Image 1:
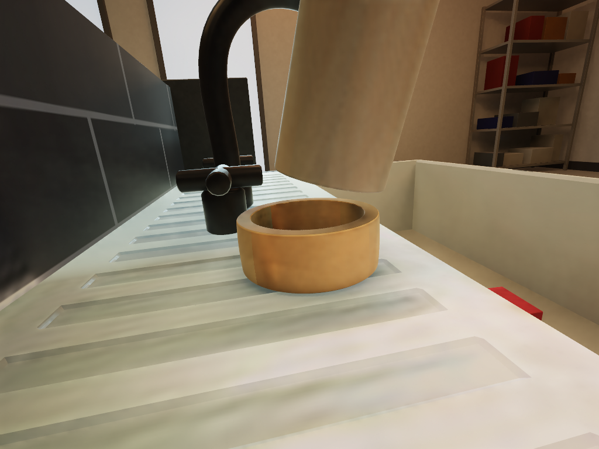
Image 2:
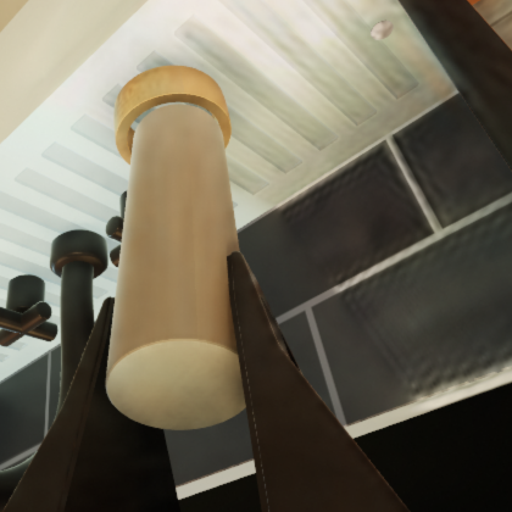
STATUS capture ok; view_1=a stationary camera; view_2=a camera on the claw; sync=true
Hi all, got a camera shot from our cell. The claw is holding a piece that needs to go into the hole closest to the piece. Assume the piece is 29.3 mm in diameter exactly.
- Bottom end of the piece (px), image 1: (328, 177)
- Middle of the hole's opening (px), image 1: (306, 212)
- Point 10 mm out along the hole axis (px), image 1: (305, 177)
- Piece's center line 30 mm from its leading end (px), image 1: (356, 50)
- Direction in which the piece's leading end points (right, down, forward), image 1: [-0.18, 0.93, 0.32]
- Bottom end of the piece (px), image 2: (178, 143)
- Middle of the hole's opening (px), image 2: (174, 138)
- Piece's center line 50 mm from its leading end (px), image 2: (179, 250)
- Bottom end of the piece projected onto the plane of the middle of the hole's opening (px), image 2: (175, 121)
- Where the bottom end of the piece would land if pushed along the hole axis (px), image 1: (329, 214)
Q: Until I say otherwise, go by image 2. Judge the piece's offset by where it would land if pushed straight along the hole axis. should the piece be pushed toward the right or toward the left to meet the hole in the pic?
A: toward the left
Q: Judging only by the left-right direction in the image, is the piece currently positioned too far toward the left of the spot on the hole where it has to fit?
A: No
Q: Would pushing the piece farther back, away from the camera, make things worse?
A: No
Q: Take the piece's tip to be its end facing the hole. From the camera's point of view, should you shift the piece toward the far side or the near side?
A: The far side
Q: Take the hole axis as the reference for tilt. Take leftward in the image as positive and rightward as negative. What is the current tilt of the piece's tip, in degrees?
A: -4.5°
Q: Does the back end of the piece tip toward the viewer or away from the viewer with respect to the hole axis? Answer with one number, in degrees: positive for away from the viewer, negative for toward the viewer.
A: -13.6
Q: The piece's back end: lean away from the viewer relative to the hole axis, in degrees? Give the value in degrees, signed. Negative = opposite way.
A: -13.6
